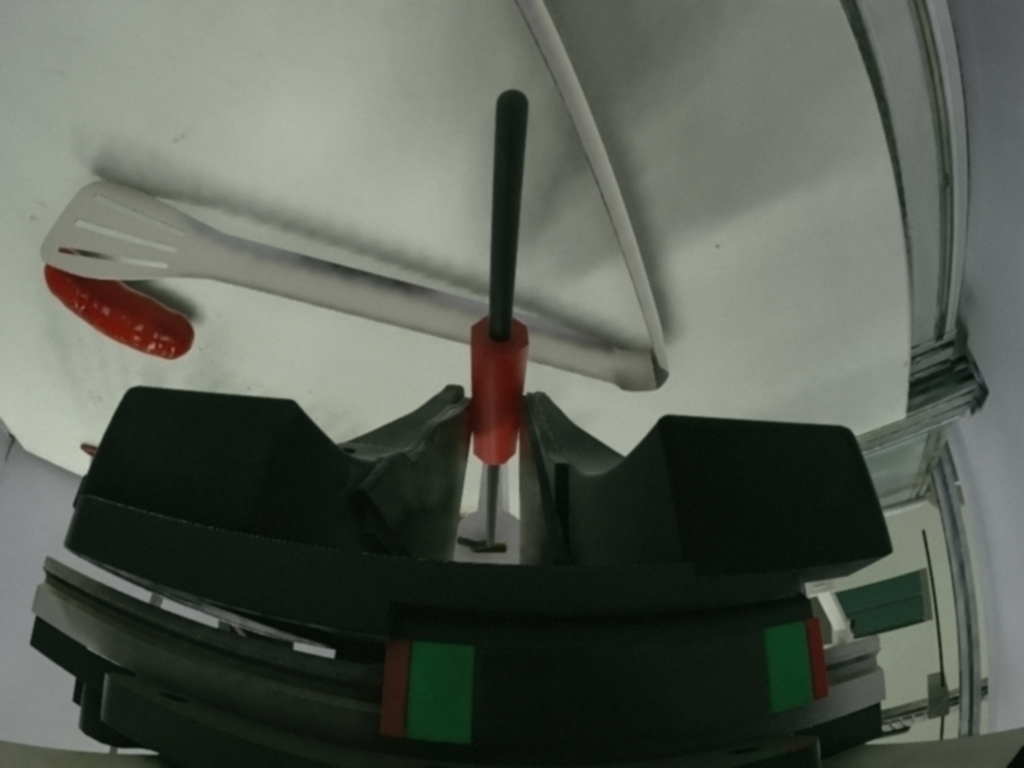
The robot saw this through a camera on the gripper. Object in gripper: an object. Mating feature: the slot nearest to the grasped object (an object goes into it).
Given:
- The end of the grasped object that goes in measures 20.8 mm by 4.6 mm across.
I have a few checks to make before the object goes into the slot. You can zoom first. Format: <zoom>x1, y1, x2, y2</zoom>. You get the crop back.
<zoom>390, 440, 520, 570</zoom>
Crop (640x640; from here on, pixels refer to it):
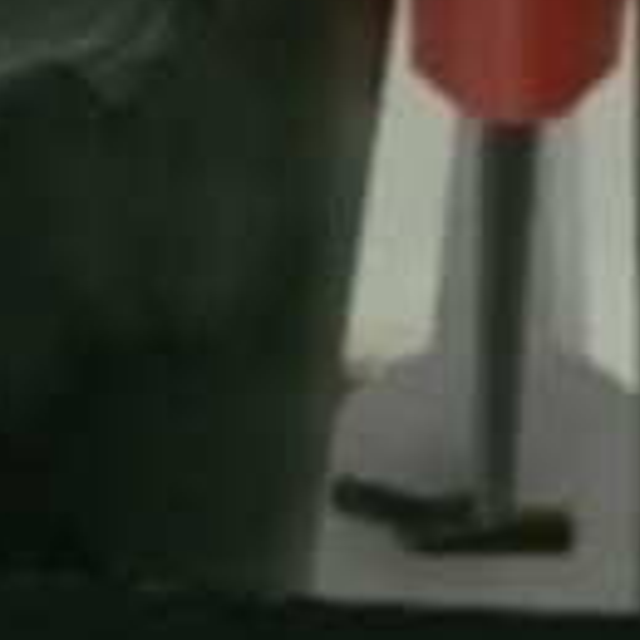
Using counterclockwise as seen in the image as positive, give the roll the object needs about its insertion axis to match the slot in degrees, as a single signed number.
-5
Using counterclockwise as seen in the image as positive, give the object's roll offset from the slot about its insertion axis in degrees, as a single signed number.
5
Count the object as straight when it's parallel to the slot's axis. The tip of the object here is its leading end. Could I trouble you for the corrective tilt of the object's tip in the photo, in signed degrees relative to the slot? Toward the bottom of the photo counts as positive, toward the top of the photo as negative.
-8°
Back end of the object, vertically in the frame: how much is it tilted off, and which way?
8°, up
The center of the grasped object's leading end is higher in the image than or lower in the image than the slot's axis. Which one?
lower
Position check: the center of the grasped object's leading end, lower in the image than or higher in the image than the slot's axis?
lower
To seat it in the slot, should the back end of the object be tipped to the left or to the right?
left
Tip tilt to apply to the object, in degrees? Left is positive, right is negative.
-15°
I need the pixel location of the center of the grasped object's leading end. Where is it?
(425, 526)
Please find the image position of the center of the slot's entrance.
(483, 531)
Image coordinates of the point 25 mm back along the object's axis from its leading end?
(422, 454)
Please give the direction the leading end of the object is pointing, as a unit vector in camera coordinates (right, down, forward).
[-0.06, 0.62, 0.78]
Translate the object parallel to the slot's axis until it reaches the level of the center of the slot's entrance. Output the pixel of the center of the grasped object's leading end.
(460, 548)
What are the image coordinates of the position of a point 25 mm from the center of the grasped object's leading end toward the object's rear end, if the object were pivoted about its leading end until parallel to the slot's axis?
(361, 486)
